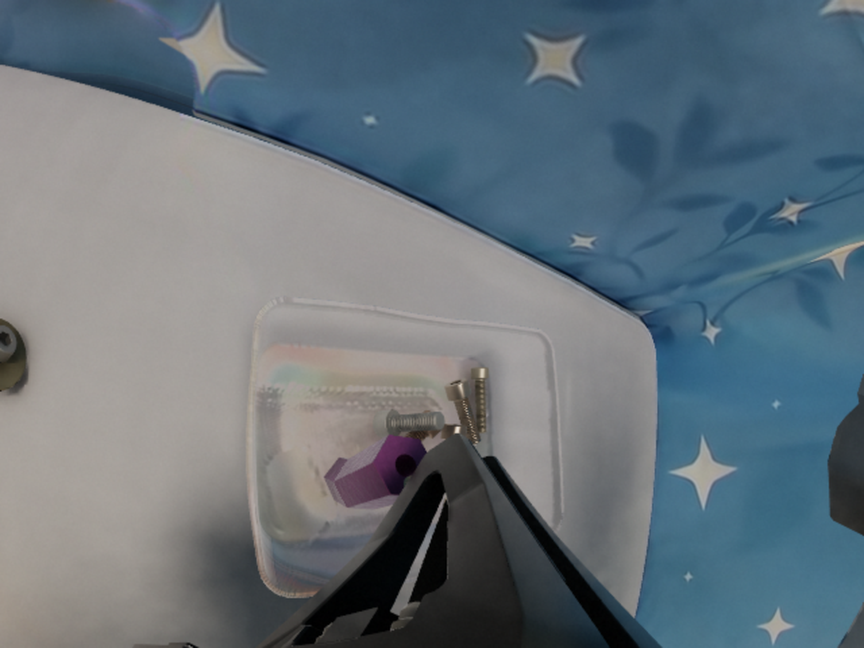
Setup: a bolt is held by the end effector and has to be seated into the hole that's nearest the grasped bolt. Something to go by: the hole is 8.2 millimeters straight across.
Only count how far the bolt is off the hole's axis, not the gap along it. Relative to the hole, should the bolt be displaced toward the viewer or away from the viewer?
Away from the viewer
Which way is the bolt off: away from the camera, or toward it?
toward
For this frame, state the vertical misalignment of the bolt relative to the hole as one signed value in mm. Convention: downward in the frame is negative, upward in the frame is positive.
-6.7 mm
